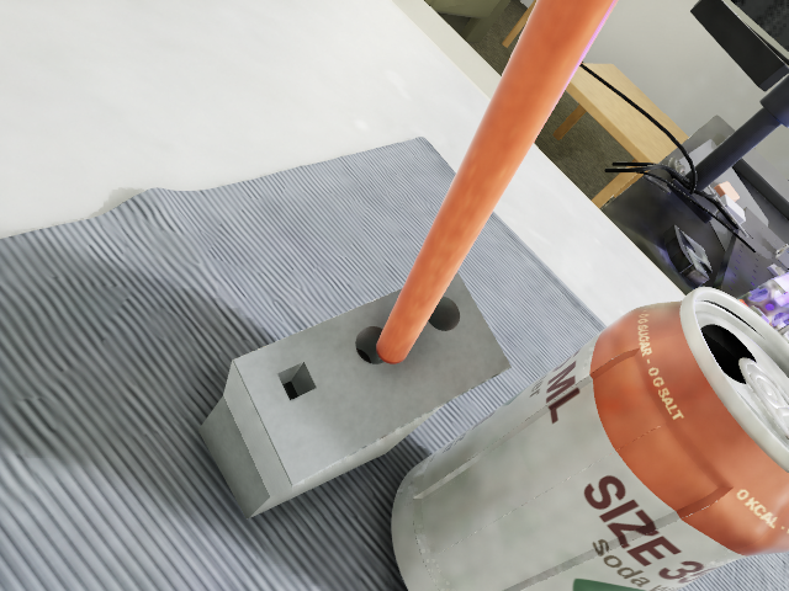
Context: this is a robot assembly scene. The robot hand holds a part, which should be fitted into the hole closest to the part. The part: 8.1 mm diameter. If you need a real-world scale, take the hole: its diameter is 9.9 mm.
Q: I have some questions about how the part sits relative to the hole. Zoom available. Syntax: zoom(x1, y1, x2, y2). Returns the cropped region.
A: zoom(330, 280, 470, 420)
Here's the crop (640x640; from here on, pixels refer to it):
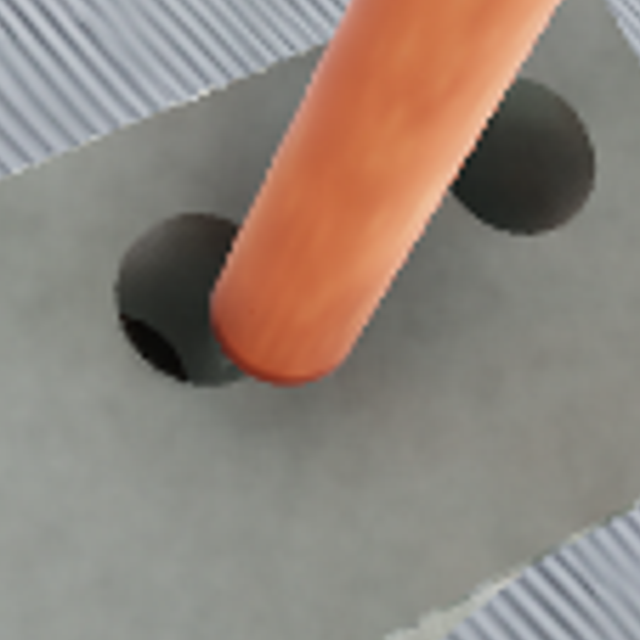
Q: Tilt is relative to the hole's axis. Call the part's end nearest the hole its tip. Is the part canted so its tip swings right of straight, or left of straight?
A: Right
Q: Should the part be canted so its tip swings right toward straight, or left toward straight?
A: Left
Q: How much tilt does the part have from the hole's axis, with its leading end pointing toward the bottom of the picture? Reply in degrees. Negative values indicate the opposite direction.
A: +8.0
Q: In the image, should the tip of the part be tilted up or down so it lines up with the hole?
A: up
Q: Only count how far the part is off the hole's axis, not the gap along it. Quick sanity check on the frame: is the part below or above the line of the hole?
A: Below
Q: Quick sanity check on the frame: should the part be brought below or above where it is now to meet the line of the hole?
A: Above
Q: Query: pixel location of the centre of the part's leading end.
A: (280, 321)
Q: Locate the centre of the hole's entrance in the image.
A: (203, 298)
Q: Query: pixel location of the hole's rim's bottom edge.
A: (202, 385)
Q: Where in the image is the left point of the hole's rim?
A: (115, 290)
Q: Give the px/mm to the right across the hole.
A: 17.7
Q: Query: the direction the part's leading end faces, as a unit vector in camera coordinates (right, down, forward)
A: [-0.22, 0.49, 0.84]
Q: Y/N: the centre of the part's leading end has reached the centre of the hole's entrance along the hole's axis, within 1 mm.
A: yes
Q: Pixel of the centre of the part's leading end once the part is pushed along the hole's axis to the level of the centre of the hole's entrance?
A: (276, 325)
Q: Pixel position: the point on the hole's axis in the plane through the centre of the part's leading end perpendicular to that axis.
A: (206, 294)
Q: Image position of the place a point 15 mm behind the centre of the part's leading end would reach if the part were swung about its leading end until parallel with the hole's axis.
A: (371, 239)
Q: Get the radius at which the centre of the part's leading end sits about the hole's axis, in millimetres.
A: 4.3
